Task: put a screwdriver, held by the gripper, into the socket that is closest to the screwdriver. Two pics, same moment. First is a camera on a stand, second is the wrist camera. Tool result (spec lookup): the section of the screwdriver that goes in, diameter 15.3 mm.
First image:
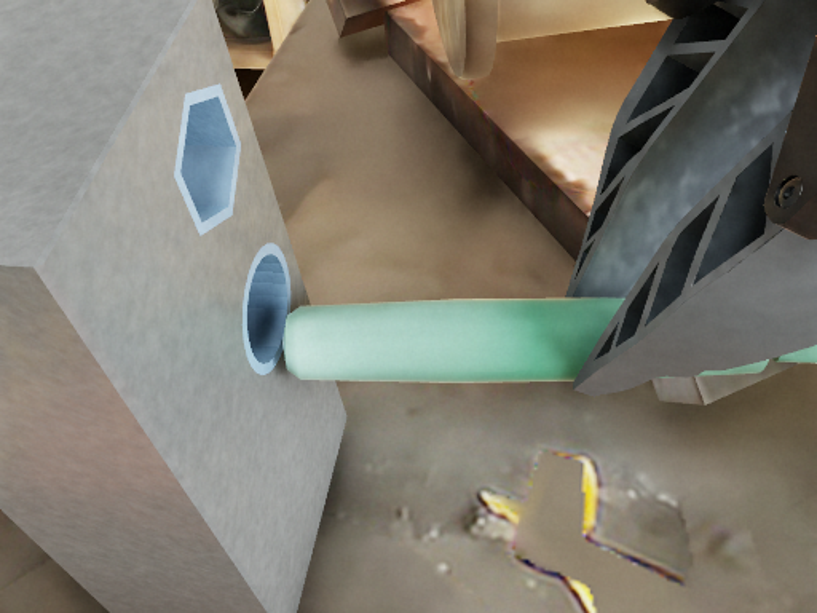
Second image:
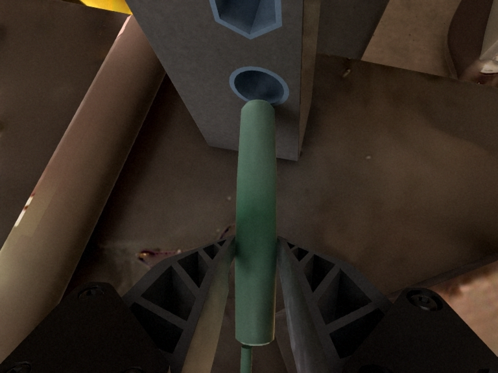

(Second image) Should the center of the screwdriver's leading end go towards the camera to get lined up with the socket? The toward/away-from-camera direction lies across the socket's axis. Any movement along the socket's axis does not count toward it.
yes
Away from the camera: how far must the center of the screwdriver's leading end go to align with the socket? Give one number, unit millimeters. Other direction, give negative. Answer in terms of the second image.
-8.7
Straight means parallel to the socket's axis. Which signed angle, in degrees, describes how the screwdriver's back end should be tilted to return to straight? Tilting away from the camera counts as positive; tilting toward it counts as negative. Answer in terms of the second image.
-5°
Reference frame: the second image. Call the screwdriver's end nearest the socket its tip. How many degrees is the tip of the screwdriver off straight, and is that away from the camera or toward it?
5°, toward the camera
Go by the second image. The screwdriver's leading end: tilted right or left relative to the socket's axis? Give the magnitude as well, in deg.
left, 14 degrees
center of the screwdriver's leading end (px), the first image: (282, 342)
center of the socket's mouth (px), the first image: (268, 309)
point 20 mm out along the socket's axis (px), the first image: (374, 316)
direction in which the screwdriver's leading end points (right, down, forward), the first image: [-1.00, 0.00, -0.04]
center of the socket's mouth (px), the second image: (258, 88)
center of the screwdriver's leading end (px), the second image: (258, 103)
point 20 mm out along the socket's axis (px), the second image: (246, 132)
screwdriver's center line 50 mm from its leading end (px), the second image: (255, 222)
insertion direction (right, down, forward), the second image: [0.25, -0.92, 0.29]
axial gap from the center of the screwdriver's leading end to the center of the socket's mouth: 0.9 mm
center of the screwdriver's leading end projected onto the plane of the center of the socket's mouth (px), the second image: (258, 101)
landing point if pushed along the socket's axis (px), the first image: (277, 342)
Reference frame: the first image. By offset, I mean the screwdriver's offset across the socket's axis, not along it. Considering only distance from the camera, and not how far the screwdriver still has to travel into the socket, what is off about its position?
It is too far from the camera
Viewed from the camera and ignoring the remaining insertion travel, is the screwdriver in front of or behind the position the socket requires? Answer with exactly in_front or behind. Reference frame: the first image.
behind
